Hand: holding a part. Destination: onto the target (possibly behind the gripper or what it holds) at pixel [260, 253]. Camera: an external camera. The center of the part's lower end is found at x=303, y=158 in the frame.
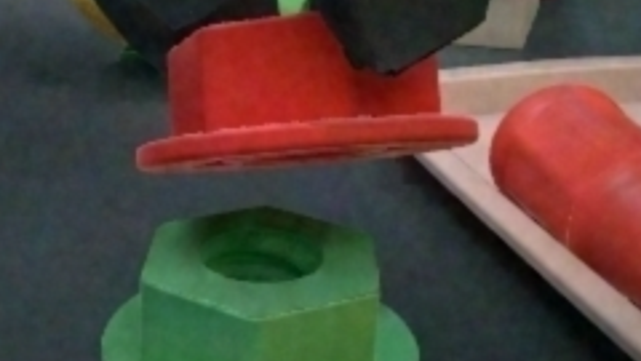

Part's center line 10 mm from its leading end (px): x=297, y=61
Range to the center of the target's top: 10.5 cm
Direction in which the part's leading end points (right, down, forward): [0.07, 1.00, 0.02]
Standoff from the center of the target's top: 10 mm
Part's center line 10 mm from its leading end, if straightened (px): x=308, y=63
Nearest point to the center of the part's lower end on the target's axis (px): x=263, y=167
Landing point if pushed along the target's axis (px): x=299, y=243
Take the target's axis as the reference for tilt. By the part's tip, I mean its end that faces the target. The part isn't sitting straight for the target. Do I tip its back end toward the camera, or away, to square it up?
Toward
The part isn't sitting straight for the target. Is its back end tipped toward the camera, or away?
Away
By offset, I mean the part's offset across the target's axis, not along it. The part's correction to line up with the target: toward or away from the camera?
Toward
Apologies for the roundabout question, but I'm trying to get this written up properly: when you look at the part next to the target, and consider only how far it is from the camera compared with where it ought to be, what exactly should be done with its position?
Move it closer to the camera
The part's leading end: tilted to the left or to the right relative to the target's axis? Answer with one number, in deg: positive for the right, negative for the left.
+6
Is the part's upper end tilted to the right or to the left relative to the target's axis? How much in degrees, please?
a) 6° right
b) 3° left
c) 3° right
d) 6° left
d
